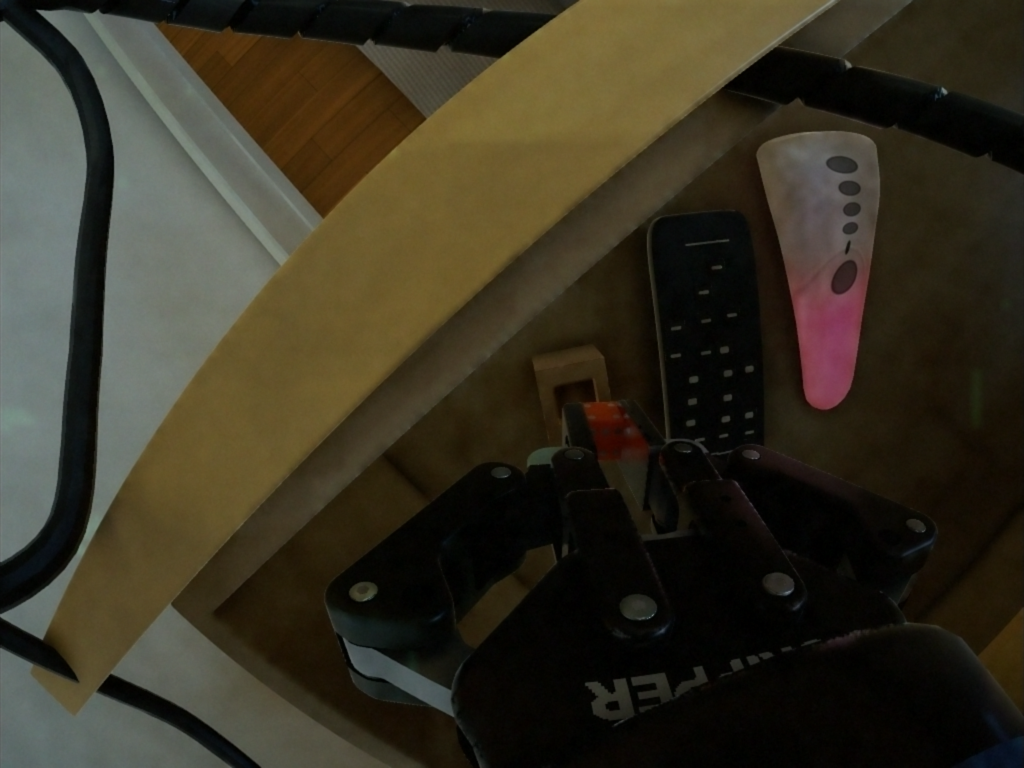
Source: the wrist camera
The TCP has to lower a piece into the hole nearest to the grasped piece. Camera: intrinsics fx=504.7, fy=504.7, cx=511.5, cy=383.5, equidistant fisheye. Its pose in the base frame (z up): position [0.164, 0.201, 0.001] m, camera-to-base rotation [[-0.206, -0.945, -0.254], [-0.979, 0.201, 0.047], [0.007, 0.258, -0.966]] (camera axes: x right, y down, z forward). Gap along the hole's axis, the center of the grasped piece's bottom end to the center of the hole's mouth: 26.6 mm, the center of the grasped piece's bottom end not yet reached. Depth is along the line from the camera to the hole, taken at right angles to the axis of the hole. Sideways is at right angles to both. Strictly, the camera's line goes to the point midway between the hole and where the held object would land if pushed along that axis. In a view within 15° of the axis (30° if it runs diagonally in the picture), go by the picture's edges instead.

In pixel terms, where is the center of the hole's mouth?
[577, 402]

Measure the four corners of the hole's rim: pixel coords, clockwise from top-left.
[551, 385], [594, 376], [601, 418], [559, 426]

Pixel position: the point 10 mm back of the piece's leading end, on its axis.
[601, 434]

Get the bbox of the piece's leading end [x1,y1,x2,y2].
[573, 400, 618, 439]

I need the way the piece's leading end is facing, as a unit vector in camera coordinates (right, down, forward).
[-0.04, -0.41, 0.91]

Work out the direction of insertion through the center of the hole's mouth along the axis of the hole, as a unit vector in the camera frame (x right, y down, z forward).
[-0.01, -0.26, 0.97]

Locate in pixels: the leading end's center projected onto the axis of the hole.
[586, 424]

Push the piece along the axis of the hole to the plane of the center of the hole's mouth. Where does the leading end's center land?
[585, 398]

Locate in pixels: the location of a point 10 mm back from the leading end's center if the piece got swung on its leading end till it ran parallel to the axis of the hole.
[600, 429]

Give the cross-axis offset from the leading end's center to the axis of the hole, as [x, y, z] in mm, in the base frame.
[-0.8, 3.4, 0.0]

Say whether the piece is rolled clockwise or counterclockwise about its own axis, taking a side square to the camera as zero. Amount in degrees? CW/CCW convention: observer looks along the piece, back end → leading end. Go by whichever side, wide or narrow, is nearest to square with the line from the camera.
22 degrees clockwise

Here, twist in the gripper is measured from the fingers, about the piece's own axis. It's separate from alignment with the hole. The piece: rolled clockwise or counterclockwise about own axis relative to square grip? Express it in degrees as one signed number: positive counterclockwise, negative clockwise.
-1

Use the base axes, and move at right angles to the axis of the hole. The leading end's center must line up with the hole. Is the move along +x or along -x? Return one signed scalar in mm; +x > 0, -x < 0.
-0.8

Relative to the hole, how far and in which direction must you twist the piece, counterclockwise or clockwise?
Twist it 11° counterclockwise.

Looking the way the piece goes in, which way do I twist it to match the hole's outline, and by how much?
Counterclockwise, 11°

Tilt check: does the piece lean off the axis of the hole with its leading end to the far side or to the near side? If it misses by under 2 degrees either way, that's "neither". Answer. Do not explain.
near side

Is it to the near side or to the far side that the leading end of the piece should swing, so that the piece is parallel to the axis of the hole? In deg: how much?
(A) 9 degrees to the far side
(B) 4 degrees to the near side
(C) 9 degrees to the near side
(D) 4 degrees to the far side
A

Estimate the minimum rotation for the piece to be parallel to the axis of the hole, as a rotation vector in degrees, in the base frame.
[0, 10, 0]
